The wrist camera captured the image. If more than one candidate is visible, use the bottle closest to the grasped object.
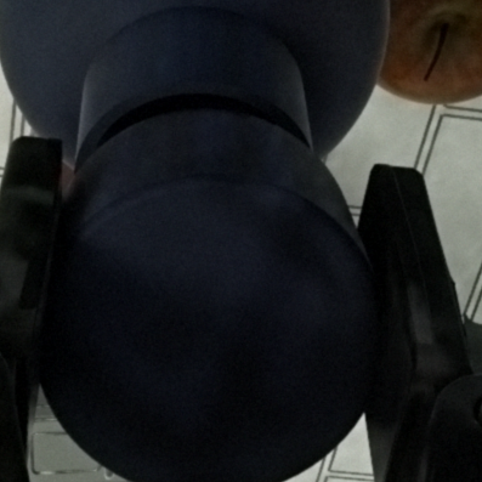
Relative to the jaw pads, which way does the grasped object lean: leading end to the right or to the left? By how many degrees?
0°
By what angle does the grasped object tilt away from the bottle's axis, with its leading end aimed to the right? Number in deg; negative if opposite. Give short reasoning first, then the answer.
Leading end at x=202, y=250
20 mm back along its center line: x=208, y=316
If it were straight, that would be at x=205, y=357
The difference has a component of 3.4 px to the right
At about 7.98 px/mm, that's 3.4 / 7.98 = 0.4 mm
Its tail end leans asin(0.4 / 20) = 1° that way, so its leading end points to the left
Answer: -1
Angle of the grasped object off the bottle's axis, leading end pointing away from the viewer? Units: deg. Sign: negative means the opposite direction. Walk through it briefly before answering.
Leading end at x=202, y=250
20 mm back along its center line: x=208, y=316
If it were straight, that would be at x=205, y=357
The difference has a component of 35.2 px toward the viewer
At about 5.74 px/mm, that's 35.2 / 5.74 = 6.1 mm
Its tail end leans asin(6.1 / 20) = 18° that way, so its leading end points away from the viewer
Answer: 18
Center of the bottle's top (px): x=195, y=182
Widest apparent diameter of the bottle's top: 243 px
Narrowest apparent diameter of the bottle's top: 190 px
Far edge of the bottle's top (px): x=197, y=273
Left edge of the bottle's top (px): x=72, y=185
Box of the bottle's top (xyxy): [74, 82, 316, 272]
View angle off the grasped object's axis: 24°
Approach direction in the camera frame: [-0.01, -0.53, 0.85]
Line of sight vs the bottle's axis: 39°
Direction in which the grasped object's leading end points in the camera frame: [-0.02, -0.24, 0.97]
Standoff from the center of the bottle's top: 14.6 mm
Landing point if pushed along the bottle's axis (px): x=200, y=184
